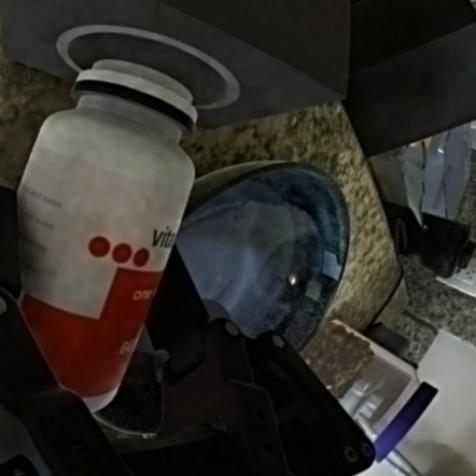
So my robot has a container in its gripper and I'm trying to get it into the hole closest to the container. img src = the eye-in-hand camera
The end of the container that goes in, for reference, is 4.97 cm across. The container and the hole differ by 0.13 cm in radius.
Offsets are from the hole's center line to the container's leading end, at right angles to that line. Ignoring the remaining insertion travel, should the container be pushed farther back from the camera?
No.
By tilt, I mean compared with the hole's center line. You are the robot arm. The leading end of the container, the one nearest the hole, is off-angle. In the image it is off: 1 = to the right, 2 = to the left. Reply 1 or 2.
1
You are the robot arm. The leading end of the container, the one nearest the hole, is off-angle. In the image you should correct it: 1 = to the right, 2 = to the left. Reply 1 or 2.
2
